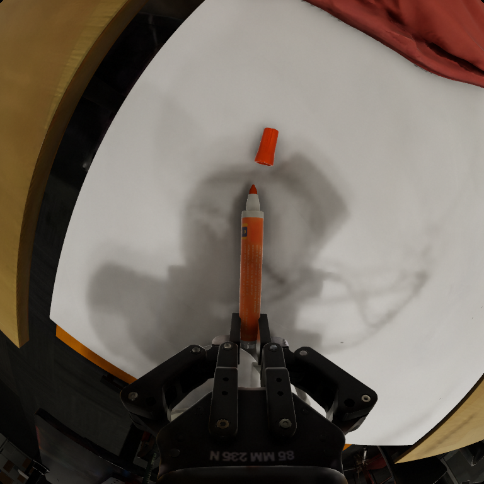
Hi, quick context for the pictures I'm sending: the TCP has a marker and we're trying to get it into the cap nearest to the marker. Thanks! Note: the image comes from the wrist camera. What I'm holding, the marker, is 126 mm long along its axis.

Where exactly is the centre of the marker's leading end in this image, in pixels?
[253, 184]
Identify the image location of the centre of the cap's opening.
[263, 163]
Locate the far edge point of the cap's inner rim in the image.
[263, 164]
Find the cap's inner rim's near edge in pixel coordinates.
[263, 162]
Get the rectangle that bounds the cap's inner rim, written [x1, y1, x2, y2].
[256, 161, 270, 165]
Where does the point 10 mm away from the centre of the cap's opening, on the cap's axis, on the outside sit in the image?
[260, 176]
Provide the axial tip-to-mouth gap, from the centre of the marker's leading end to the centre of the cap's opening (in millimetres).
17.0
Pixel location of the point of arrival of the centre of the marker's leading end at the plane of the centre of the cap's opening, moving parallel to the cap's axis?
[258, 162]
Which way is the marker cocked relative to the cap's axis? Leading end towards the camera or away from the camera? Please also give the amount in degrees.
15° away
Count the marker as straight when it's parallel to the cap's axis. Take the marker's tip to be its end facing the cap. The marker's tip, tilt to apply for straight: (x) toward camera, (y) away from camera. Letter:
x
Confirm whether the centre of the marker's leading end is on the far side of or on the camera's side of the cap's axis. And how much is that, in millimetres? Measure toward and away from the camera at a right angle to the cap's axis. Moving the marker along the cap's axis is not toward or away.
Unclear from this view: somewhere between 15.0 mm to the camera's side and 11.0 mm to the far side. I'd look again from closer, or from another side.
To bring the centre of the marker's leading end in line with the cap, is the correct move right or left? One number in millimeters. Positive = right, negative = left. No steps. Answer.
+4.0
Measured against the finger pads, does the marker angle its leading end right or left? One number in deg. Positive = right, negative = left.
0
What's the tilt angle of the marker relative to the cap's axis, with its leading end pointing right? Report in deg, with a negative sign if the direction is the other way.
-12
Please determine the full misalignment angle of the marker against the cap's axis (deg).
19
